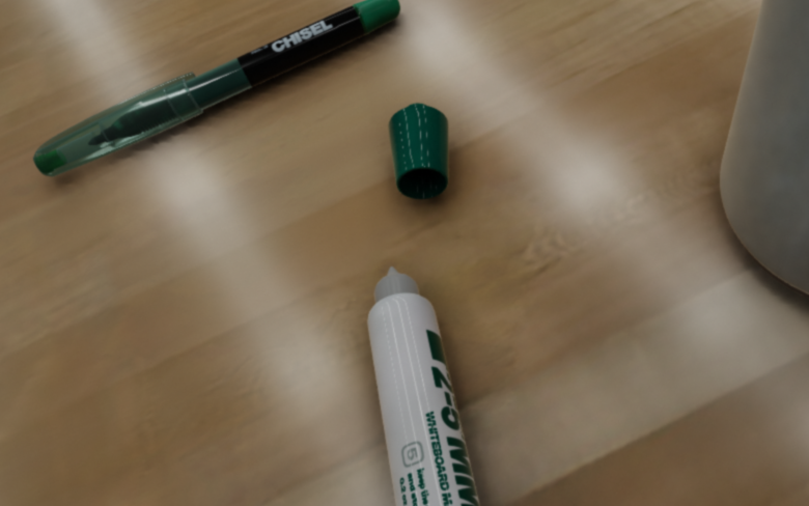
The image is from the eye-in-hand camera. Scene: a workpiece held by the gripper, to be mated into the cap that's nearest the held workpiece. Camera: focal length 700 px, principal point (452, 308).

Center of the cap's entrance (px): (422, 183)
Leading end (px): (391, 268)
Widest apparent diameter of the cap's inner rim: 47 px
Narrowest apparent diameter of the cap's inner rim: 30 px
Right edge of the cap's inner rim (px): (446, 182)
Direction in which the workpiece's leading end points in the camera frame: [-0.20, -0.79, 0.59]
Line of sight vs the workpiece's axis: 50 degrees
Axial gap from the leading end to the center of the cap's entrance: 26.3 mm
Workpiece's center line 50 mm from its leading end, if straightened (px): (399, 446)
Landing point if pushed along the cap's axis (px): (388, 190)
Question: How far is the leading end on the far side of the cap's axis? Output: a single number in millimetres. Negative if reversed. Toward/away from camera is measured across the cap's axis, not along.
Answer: 2.3
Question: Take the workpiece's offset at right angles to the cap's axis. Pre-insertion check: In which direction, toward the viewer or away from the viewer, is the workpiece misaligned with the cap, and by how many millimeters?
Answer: Away from the viewer, 2.3 mm
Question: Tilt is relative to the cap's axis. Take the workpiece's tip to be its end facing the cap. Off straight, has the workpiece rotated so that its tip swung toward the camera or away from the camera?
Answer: Away from the camera
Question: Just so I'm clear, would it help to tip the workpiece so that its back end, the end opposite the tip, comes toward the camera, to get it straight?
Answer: No
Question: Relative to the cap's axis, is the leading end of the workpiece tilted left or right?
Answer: Left
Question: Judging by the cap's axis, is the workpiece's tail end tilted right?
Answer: Yes
